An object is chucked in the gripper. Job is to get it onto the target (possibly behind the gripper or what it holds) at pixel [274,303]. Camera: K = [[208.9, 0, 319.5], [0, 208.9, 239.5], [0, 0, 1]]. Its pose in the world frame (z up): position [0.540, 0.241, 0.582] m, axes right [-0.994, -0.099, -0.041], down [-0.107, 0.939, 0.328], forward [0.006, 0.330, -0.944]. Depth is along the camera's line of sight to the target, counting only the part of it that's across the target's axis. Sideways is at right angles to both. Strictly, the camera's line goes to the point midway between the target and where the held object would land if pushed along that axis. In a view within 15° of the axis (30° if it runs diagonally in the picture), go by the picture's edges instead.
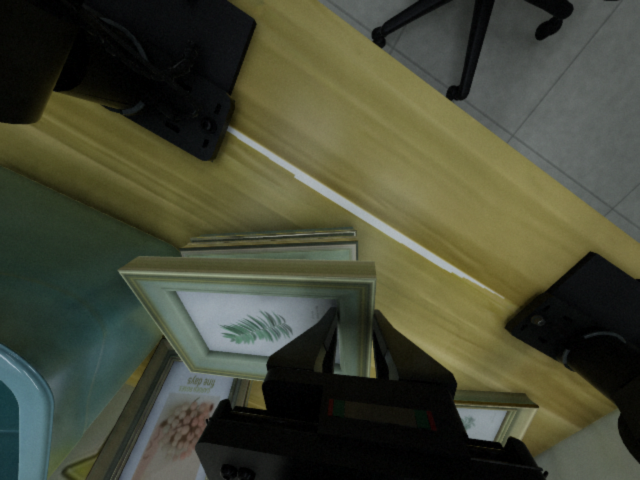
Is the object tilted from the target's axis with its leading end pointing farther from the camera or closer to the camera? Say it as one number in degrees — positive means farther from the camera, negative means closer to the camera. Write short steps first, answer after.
If it were straight, the object would be seen about 43° from end-on
It's seen about 56° from end-on
Its rear end leans 56 - 43 = 13° farther from the camera, so its leading end points closer to the camera
=> -13
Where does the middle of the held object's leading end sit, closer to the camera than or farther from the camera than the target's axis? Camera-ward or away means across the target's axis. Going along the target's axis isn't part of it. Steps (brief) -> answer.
Leading end at (264, 320), target at (274, 303)
Gap along the axis ≈ 44.0 mm
Pushed straight on, it lands at (276, 293)
Its miss has a component of 9.5 px closer to the camera
Scale that way ≈ 0.73 px/mm
Offset = 9.5 / 0.73 = 13.0 mm
=> closer
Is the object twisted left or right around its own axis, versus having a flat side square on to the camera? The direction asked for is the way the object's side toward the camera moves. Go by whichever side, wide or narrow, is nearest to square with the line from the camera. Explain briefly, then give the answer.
Across its leading end, its midline runs from (175, 314) to (370, 328)
Square to the camera, that would run from (164, 280) to (356, 357)
So it's rolled about 28° left
=> left
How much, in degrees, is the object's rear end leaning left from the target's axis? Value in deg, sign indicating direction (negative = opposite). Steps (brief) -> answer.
Leading end at (264, 320)
10 mm back along its center line: (260, 329)
If it were straight, that would be at (261, 328)
The difference has a component of 0.3 px left
At about 1.13 px/mm, that's 0.3 / 1.13 = 0.3 mm
Its rear end leans asin(0.3 / 10) = 2° that way, so its leading end points right
=> 2
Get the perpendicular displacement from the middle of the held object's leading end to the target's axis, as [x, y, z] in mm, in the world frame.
[1.5, 13.2, 0.0]
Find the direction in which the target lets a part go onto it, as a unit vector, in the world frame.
[0.00, 0.00, -1.00]
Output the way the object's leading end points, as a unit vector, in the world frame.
[-0.09, -0.21, -0.97]
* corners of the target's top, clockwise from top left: (178, 249), (357, 242), (357, 349), (208, 351)
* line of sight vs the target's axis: 38 degrees
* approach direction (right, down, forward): [0.04, -0.33, 0.94]
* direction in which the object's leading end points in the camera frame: [0.15, -0.51, 0.85]
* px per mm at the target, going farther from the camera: 0.7
